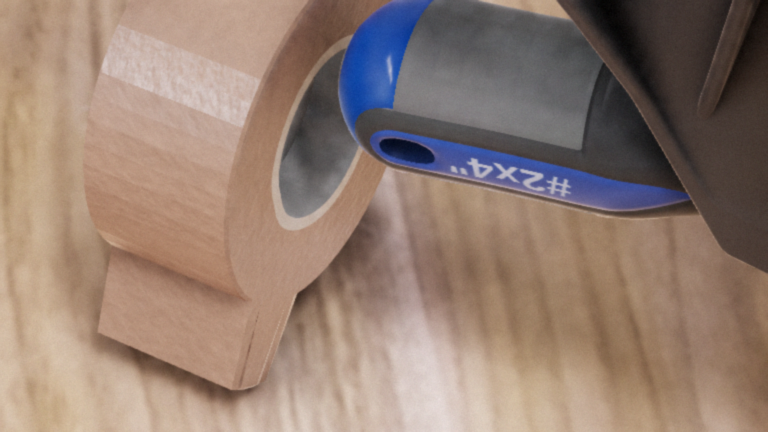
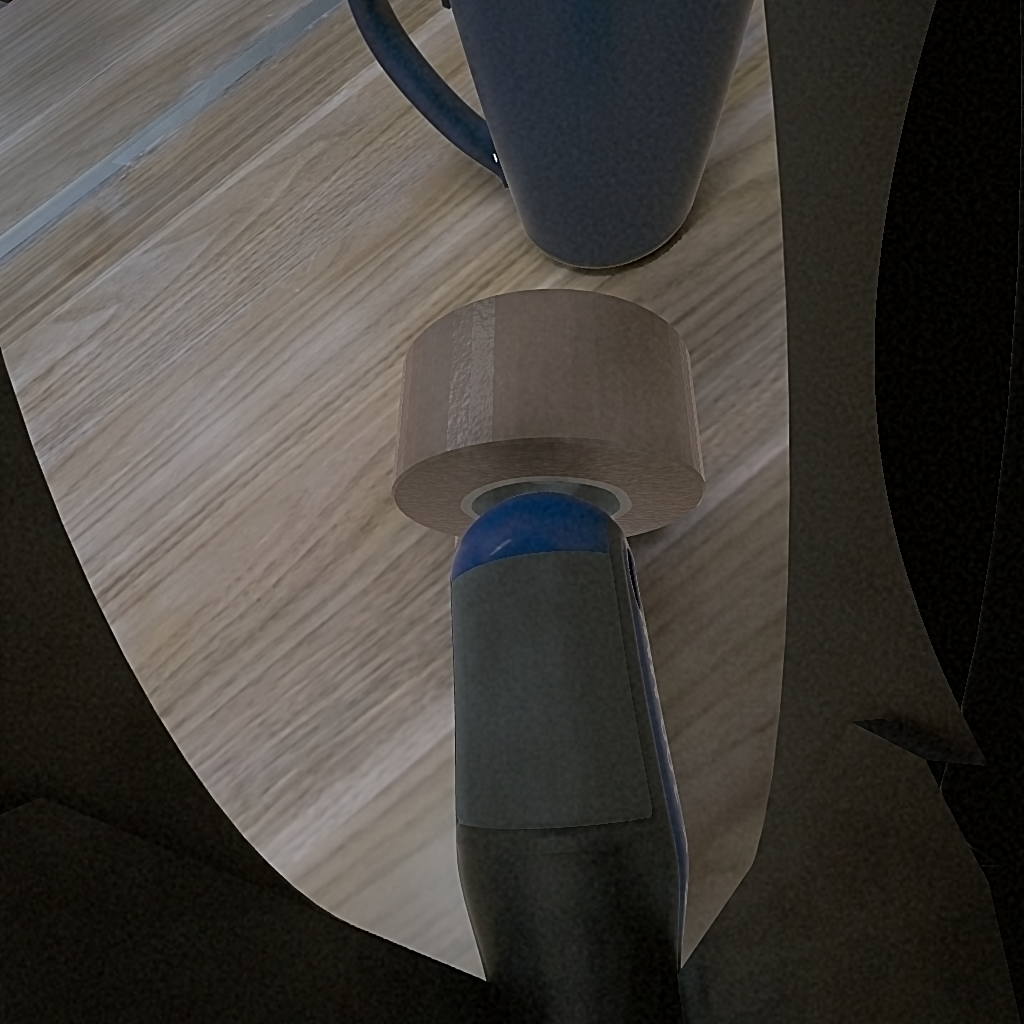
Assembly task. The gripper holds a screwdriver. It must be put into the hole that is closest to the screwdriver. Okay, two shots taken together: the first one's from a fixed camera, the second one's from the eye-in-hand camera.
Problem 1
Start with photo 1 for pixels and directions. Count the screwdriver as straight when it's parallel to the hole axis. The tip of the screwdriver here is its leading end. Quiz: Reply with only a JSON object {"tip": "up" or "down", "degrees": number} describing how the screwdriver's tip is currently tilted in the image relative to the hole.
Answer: {"tip": "down", "degrees": 8}
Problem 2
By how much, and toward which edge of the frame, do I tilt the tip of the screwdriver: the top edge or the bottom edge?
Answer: 8° toward the top edge
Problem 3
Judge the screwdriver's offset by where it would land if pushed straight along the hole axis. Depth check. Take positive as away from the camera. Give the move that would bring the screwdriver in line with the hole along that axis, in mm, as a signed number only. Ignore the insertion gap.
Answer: +12.5
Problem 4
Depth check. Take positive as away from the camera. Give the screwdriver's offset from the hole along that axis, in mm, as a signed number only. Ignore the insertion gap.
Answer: -12.5
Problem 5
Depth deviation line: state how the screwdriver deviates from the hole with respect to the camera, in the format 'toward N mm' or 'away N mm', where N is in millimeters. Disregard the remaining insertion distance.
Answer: toward 12.5 mm
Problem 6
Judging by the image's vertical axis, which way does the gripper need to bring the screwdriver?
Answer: Down
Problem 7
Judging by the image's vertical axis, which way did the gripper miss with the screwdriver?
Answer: Up
